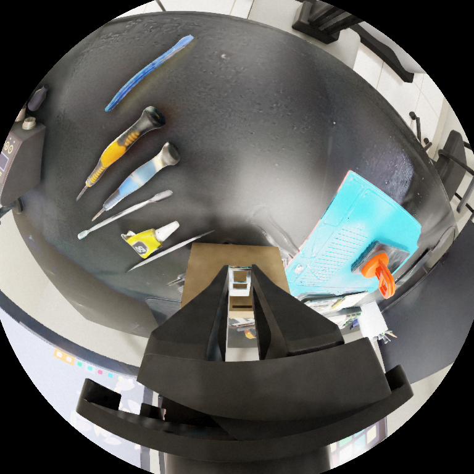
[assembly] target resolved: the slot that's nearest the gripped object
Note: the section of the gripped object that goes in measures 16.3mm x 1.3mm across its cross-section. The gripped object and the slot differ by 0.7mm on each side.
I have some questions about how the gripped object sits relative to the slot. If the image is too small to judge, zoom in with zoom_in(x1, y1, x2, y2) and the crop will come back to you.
zoom_in(180, 240, 280, 340)
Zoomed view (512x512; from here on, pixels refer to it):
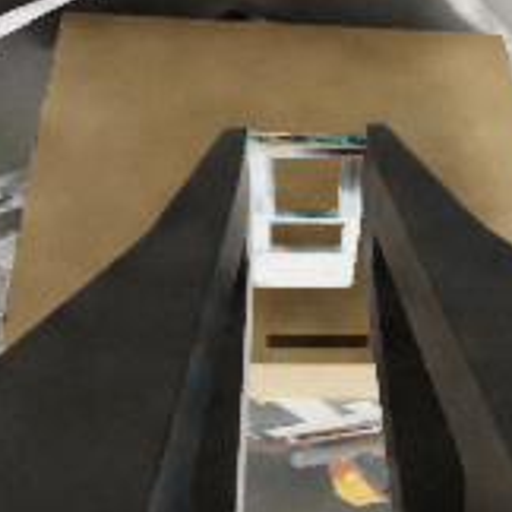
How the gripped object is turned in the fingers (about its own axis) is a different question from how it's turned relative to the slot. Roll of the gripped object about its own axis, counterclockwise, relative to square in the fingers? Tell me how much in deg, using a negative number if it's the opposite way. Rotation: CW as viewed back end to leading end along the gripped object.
-1
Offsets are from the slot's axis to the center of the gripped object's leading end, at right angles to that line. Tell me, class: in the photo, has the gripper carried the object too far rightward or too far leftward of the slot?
It has carried it too far leftward.
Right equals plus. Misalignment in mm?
-5 mm
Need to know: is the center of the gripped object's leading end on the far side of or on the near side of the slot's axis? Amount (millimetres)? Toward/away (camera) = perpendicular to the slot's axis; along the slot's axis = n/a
far side, 4 mm
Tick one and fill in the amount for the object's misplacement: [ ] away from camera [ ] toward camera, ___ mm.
Away from camera, 4 mm
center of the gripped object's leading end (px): (301, 284)
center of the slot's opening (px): (318, 341)
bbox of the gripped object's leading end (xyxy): [252, 280, 349, 288]
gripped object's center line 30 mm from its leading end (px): (309, 173)
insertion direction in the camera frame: [-0.10, 0.74, 0.66]
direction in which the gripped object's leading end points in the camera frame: [-0.03, 0.76, 0.65]
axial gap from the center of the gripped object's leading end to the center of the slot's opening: 12 mm
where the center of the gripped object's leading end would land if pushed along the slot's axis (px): (293, 316)
